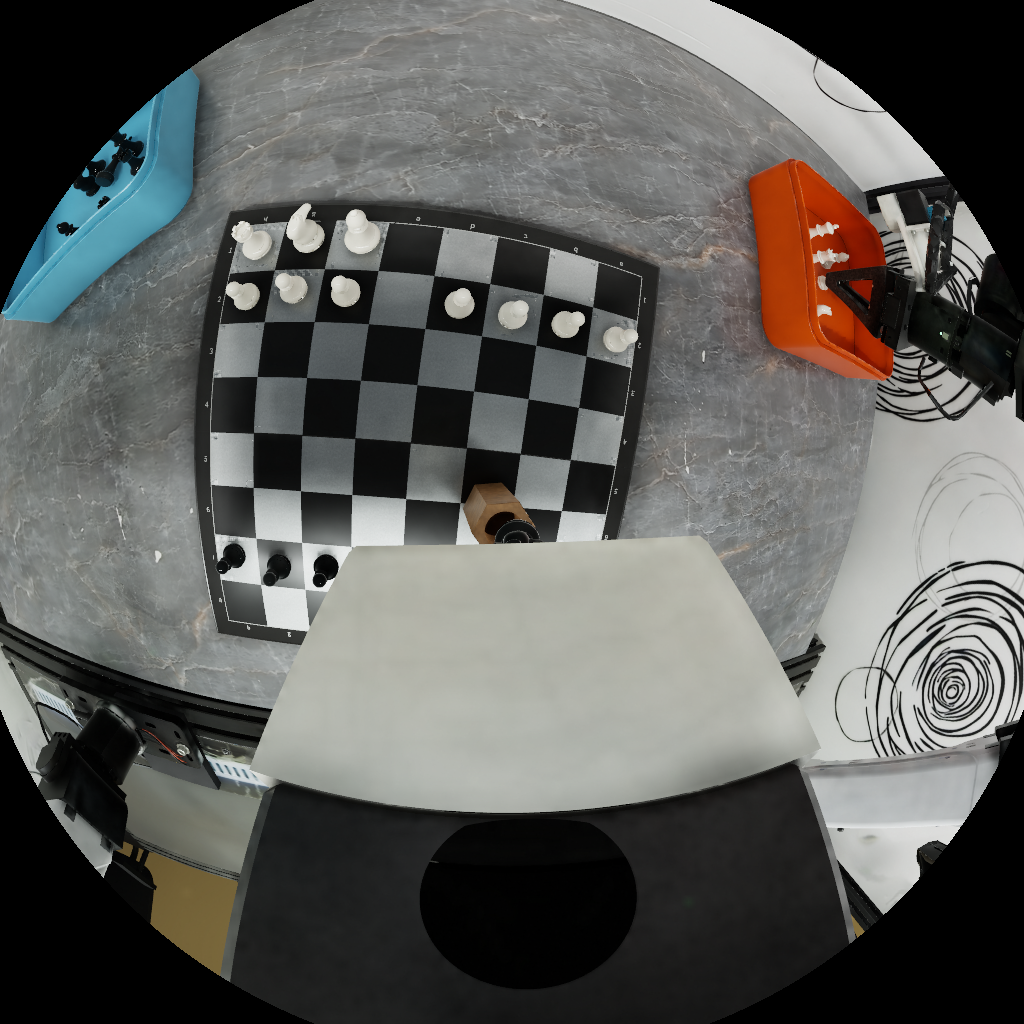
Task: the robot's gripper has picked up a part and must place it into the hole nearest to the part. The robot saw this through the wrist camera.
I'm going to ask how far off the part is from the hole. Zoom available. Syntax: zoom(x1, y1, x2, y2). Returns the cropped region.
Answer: zoom(460, 470, 570, 580)
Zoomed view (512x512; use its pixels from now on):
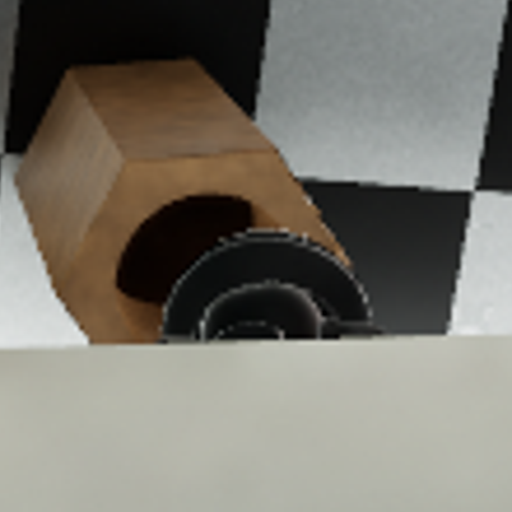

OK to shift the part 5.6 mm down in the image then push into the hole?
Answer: No. Tilt the part's tail end 12° right and 5° up in the image, pivoting on its leading end. Then make that move, and push it straight in.
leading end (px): [266, 316]
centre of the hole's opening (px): [206, 281]
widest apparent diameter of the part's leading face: 199 px
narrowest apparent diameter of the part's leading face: 178 px
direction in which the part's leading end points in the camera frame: [-0.01, -0.37, 0.93]
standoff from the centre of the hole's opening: 25.6 mm
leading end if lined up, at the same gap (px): [264, 374]
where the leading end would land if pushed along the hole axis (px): [207, 230]
